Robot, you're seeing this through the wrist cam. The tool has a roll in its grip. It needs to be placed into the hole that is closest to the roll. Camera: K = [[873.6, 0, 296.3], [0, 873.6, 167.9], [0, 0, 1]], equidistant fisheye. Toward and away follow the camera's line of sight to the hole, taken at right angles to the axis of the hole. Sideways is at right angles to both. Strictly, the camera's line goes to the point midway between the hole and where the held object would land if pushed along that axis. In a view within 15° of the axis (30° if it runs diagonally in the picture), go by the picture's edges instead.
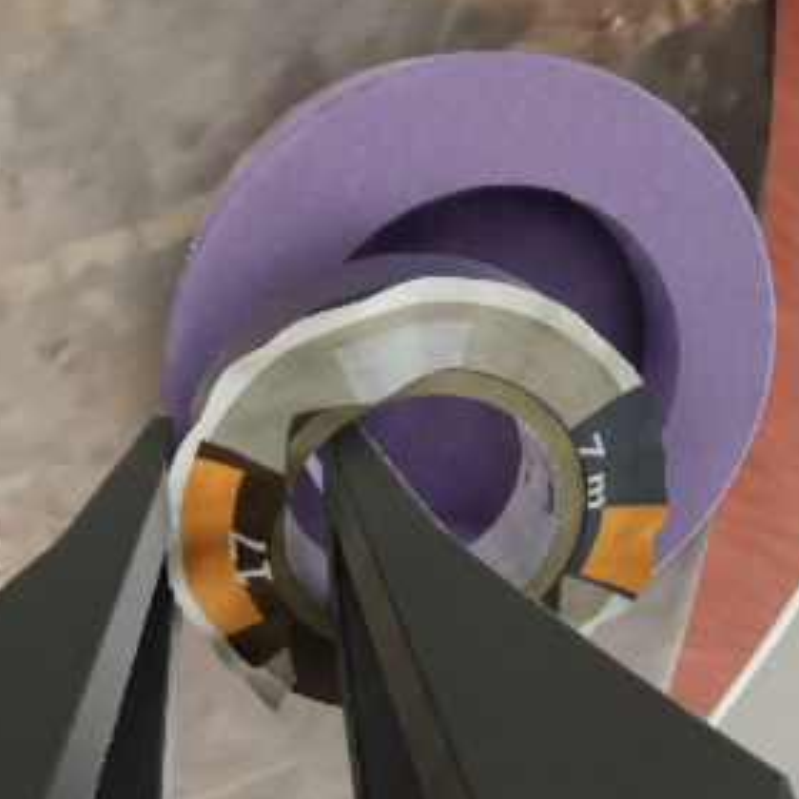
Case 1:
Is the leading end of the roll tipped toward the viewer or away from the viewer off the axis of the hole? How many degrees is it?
1° away
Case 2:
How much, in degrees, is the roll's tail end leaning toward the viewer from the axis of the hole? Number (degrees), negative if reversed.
1
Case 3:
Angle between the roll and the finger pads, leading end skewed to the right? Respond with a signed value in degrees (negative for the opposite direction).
1
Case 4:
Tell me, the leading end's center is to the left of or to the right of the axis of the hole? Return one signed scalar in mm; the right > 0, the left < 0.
-17.4
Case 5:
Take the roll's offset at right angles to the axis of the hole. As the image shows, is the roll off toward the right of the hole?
No
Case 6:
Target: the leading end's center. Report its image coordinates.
(403, 466)
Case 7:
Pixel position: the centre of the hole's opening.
(496, 387)
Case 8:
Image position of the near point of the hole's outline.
(401, 213)
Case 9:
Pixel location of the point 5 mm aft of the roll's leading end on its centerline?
(409, 481)
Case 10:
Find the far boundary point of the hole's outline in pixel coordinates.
(572, 531)
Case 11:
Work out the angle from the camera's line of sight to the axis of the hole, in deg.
26
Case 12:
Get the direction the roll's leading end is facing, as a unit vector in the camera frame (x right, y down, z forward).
[-0.04, -0.09, 1.00]
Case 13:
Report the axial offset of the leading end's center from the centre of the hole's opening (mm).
12.6
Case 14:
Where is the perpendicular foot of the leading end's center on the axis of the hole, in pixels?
(520, 418)
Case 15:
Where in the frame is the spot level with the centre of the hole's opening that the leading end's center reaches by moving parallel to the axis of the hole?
(389, 431)
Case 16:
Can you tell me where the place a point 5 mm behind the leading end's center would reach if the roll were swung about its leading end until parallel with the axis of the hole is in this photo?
(409, 481)
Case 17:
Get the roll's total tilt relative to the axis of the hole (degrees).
1
